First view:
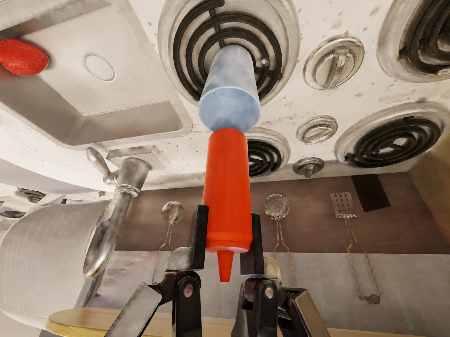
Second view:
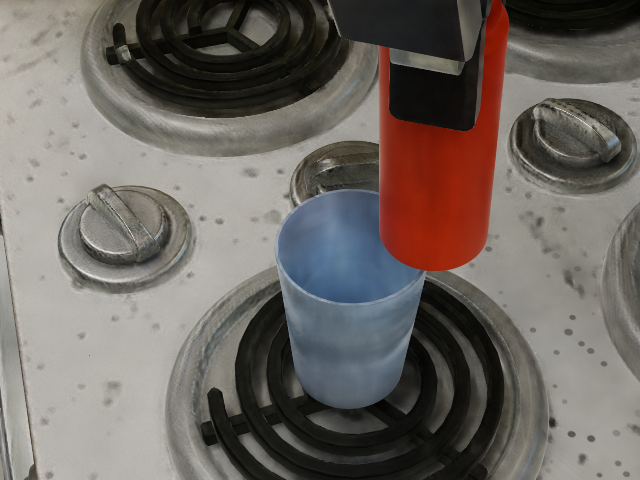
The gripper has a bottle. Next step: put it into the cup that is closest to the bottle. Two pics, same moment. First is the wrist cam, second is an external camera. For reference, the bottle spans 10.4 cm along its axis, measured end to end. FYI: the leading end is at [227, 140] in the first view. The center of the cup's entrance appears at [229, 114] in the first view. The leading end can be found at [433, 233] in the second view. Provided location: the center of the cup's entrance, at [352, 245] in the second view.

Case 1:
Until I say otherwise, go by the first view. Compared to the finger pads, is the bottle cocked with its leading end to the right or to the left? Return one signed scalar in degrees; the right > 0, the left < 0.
-1
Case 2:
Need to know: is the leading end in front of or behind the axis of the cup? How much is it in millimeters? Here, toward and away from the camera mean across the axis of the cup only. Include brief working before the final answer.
The first view: leading end at [227, 140], cup at [229, 114]
The second view: leading end at [433, 233], cup at [352, 245]
Let g be the gap along the axis, d the offset away from the first view's camera, and s the offset to the right in the first view
s ≈ 0.2 mm
In the first view it looks 21.9 mm out along the axis: 0.67 g + 0.75 d = 21.9
In the second view it looks 24.8 mm across the axis (right is positive): 1.0 d - 0.01 s = 24.8
Solving: g = 4.9 mm, d = 24.8 mm
Final answer: Behind, 24.8 mm
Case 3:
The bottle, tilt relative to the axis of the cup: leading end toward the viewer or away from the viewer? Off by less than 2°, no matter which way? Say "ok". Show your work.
If it were straight, the bottle would be seen about 49° from end-on
It's seen about 49° from end-on
Its tail end leans 49 - 49 = 0°
Final answer: ok
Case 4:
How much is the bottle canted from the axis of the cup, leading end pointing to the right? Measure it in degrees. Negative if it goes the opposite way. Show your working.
Leading end at [227, 140]
50 mm back along its center line: [226, 193]
If it were straight, that would be at [225, 194]
The difference has a component of 1.3 px to the right
At about 1.39 px/mm, that's 1.3 / 1.39 = 0.9 mm
Its tail end leans asin(0.9 / 50) = 1° that way, so its leading end points to the left
Final answer: -1
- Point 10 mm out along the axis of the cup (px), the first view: [228, 124]
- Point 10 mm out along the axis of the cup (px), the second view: [352, 224]
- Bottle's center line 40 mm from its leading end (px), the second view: [438, 137]
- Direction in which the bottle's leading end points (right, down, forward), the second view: [0.03, 0.68, 0.74]
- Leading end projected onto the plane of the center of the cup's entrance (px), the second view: [432, 244]
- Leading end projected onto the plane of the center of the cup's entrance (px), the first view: [228, 136]
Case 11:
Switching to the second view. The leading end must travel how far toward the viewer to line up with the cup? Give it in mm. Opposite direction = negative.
1.7
